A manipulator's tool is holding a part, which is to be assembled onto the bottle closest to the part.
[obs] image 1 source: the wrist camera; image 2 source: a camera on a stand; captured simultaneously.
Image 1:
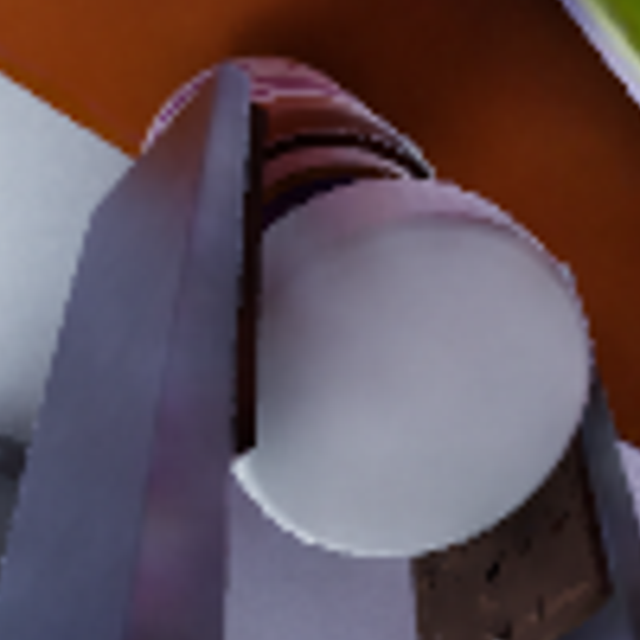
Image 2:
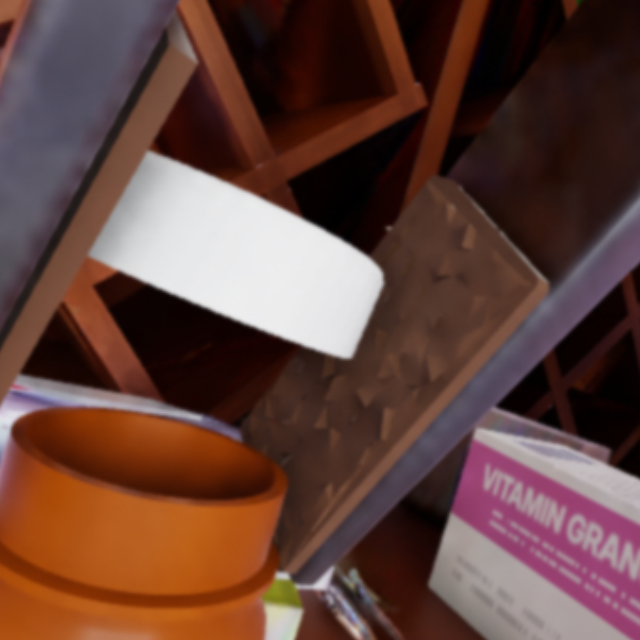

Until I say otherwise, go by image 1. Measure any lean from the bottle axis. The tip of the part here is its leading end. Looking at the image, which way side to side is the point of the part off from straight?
Left
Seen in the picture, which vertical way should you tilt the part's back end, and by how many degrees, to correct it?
Up, 6°
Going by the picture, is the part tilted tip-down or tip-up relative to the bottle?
tip-up
